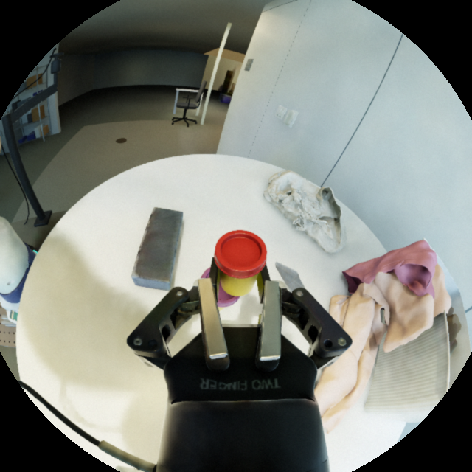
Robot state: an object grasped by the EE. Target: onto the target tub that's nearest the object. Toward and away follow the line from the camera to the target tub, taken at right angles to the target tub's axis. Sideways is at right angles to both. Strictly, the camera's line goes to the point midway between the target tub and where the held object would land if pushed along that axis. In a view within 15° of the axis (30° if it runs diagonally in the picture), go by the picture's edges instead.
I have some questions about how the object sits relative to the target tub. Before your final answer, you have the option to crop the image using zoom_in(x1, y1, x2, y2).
zoom_in(170, 200, 290, 320)
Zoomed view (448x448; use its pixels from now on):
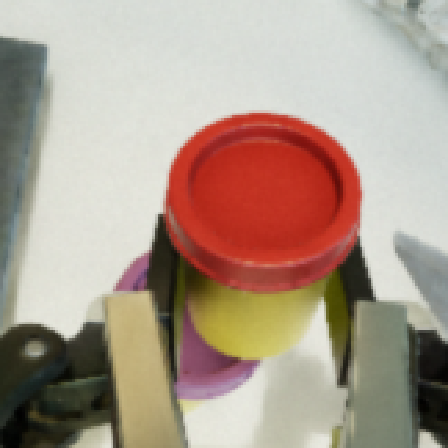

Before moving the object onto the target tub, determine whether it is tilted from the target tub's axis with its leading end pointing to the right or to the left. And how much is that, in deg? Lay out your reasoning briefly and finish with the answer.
Leading end at (252, 302)
50 mm back along its center line: (263, 201)
If it were straight, that would be at (315, 208)
The difference has a component of 48.9 px to the left
At about 4.5 px/mm, that's 48.9 / 4.5 = 10.9 mm
Its upper end leans asin(10.9 / 50) = 13° that way, so its leading end points to the right
Final answer: 13 degrees right

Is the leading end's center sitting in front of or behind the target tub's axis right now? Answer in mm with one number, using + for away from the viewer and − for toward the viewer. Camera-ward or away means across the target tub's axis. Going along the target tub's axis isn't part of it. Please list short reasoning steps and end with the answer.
Leading end at (252, 302), target tub at (195, 310)
Gap along the axis ≈ 8.3 mm
Pushed straight on, it lands at (243, 314)
Its miss has a component of 21.9 px away from the viewer
Scale that way ≈ 3.01 px/mm
Offset = 21.9 / 3.01 = 7.3 mm
Final answer: +7.3

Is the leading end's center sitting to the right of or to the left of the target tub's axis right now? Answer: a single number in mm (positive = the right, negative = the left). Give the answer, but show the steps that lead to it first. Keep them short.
Leading end at (252, 302), target tub at (195, 310)
Gap along the axis ≈ 8.3 mm
Pushed straight on, it lands at (243, 314)
Its miss has a component of 43.0 px to the right
Scale that way ≈ 3.45 px/mm
Offset = 43.0 / 3.45 = 12.5 mm
Final answer: +12.5

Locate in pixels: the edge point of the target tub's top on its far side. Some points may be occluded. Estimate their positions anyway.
(232, 253)

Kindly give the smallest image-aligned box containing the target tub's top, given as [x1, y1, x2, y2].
[113, 240, 273, 387]

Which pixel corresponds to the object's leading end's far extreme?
(278, 254)

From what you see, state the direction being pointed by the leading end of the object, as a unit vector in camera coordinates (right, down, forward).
[-0.04, 0.66, 0.75]

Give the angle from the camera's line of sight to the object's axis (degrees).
27

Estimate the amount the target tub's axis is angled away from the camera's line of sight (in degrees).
27
